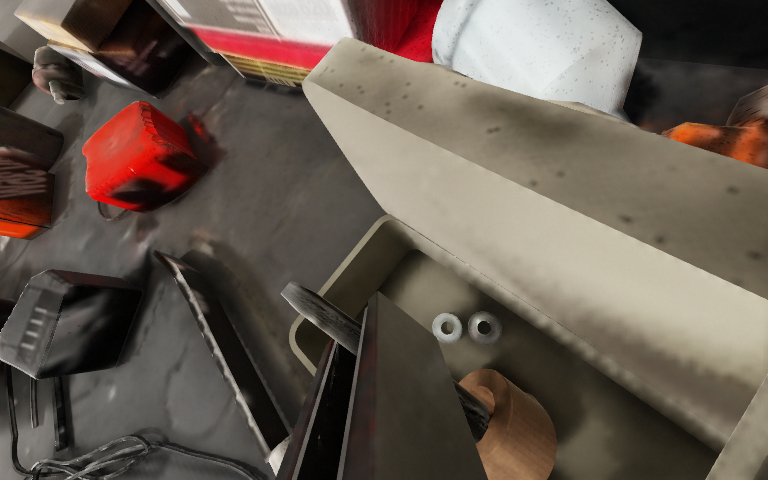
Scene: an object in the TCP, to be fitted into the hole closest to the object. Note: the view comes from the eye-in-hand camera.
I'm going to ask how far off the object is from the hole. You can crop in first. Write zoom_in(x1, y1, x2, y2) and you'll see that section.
zoom_in(420, 320, 580, 480)
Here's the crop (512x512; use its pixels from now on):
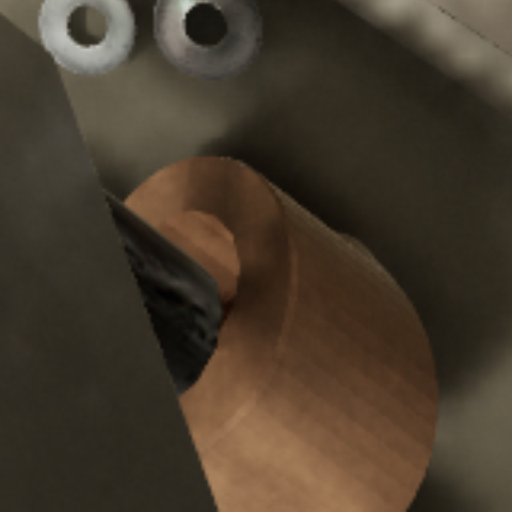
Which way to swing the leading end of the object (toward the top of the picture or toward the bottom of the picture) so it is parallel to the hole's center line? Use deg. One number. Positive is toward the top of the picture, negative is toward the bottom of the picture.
0
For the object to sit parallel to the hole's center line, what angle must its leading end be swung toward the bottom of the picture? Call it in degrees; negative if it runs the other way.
0
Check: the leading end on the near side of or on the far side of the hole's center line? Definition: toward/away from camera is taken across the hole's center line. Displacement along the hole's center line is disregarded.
Near side
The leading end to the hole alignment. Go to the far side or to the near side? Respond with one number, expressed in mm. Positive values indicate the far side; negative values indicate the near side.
11
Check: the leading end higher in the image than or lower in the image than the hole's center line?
Lower
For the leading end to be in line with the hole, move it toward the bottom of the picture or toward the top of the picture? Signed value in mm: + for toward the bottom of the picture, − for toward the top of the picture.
-4
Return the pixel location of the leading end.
[164, 329]
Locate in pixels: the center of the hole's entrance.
[173, 288]
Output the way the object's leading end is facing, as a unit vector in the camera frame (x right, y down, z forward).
[0.77, 0.62, 0.12]
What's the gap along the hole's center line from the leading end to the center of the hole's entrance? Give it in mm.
8 mm
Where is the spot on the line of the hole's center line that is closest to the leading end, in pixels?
[116, 246]
